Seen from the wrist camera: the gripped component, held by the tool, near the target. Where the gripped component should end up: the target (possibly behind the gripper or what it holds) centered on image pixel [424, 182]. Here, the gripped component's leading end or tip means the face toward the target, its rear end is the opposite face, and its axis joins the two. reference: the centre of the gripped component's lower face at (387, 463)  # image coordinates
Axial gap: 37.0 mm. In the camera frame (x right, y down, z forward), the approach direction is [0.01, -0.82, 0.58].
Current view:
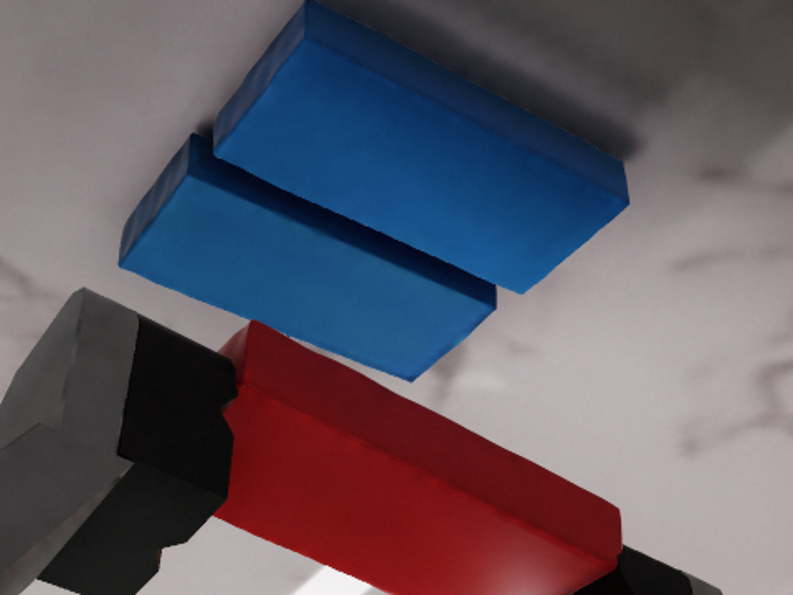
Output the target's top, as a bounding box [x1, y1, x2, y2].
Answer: [208, 36, 634, 299]
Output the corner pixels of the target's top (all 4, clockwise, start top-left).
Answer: (303, 36), (634, 204), (522, 299), (208, 158)
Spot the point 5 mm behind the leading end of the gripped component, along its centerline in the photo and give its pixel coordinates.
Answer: (383, 507)
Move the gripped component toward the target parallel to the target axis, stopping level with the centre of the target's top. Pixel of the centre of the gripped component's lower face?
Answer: (387, 182)
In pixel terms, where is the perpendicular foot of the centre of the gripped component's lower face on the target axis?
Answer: (431, 463)
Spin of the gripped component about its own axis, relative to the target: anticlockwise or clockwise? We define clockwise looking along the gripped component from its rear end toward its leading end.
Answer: Clockwise
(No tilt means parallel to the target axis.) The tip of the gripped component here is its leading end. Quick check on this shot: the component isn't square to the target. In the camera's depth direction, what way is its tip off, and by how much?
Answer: Away from the camera, 2°
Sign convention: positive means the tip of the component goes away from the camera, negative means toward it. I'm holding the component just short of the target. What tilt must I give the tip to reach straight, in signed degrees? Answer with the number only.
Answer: -2
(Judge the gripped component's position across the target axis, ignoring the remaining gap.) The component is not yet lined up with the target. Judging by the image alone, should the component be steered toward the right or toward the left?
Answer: Toward the right
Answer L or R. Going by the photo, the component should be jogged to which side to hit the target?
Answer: R
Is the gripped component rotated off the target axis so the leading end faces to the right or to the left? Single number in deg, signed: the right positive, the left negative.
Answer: +4
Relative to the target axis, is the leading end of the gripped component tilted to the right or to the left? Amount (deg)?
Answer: Right, 4°
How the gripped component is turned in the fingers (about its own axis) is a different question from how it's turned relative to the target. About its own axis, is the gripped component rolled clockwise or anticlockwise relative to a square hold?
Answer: Clockwise
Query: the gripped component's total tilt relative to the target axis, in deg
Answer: 5°
